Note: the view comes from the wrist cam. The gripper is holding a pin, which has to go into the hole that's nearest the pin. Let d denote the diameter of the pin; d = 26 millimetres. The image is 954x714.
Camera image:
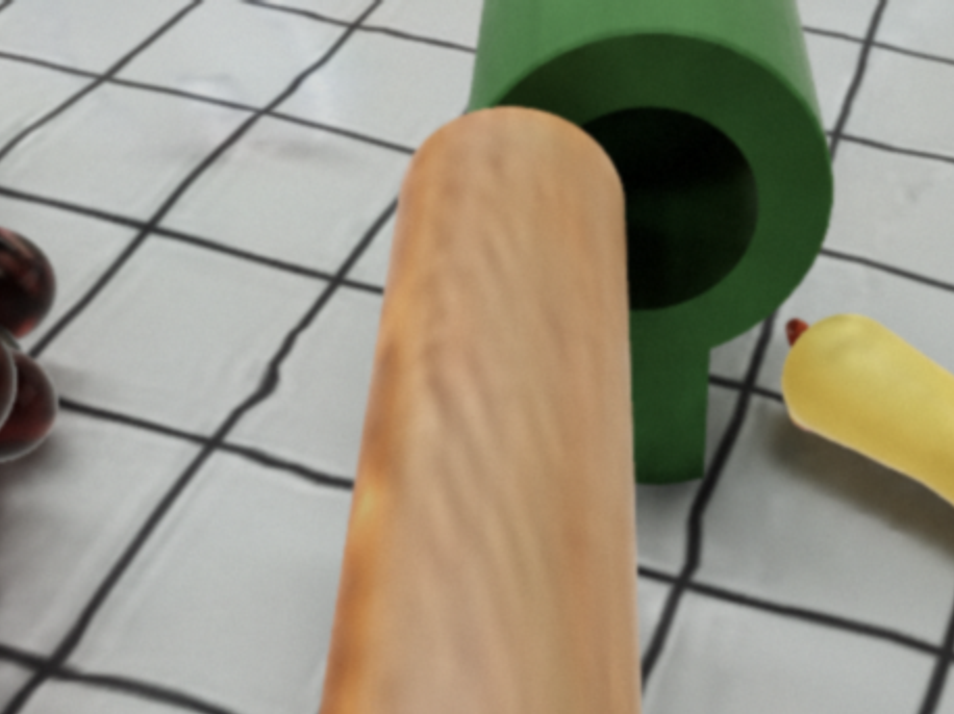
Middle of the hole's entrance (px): [642, 215]
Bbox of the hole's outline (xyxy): [528, 107, 758, 310]
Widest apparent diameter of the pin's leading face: 225 px
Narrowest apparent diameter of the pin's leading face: 195 px
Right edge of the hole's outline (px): [757, 217]
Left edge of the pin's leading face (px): [400, 205]
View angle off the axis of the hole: 32 degrees
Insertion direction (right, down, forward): [0.04, -0.75, 0.66]
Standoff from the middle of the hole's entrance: 14.0 mm
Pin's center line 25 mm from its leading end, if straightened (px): [499, 338]
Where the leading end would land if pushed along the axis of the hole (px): [517, 144]
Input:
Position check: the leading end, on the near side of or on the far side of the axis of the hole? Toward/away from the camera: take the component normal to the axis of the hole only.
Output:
Near side
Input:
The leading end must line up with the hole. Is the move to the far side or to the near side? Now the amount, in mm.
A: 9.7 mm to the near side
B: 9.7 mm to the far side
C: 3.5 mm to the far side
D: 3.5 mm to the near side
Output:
B
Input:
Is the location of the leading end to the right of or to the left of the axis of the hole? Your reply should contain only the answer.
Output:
Left
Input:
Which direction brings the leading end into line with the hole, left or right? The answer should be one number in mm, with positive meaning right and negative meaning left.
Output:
16.0
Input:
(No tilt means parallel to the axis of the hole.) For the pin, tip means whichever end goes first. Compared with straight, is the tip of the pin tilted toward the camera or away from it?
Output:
The tip is tilted 2° toward the camera.
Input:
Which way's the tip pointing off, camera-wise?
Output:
Toward the camera.
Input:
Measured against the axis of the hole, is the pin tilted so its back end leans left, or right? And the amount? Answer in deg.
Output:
1 degree right
